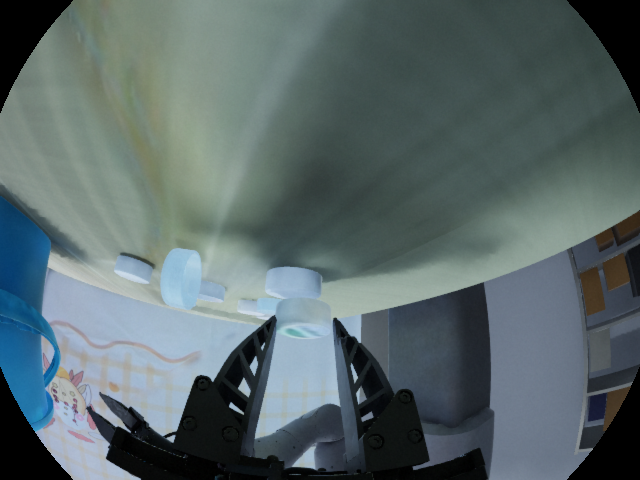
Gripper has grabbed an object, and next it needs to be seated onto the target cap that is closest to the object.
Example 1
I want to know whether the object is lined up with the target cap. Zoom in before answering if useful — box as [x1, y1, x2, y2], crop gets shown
[250, 220, 380, 350]
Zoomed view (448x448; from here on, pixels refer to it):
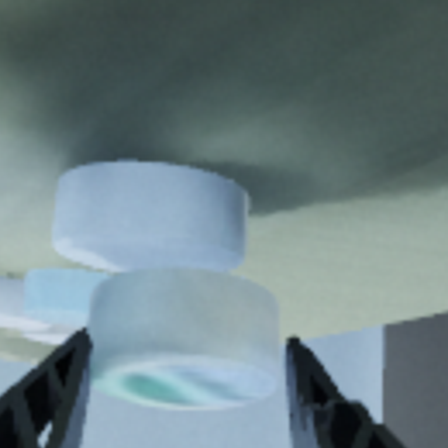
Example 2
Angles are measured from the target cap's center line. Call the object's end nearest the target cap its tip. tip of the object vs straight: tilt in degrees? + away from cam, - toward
+14°
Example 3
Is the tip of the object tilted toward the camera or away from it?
away
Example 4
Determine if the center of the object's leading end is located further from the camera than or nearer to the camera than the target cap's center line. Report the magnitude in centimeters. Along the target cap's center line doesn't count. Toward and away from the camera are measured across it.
Hard to tell from this view: somewhere between 0.90 cm nearer and 0.40 cm further. I'd look again from closer, or from another side.
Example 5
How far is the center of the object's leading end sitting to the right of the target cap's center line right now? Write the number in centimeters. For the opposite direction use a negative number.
0.69
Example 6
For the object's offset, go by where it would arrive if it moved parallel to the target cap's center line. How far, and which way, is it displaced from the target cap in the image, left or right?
6.9 mm right
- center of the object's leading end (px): [184, 305]
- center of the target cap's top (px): [147, 259]
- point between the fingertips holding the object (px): [194, 338]
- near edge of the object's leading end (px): [189, 265]
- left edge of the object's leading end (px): [90, 298]
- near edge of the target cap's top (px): [146, 237]
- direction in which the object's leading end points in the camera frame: [0.02, -0.78, 0.63]
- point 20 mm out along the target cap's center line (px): [139, 373]
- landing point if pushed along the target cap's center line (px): [187, 263]
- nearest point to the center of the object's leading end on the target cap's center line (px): [144, 302]
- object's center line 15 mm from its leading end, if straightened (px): [179, 391]
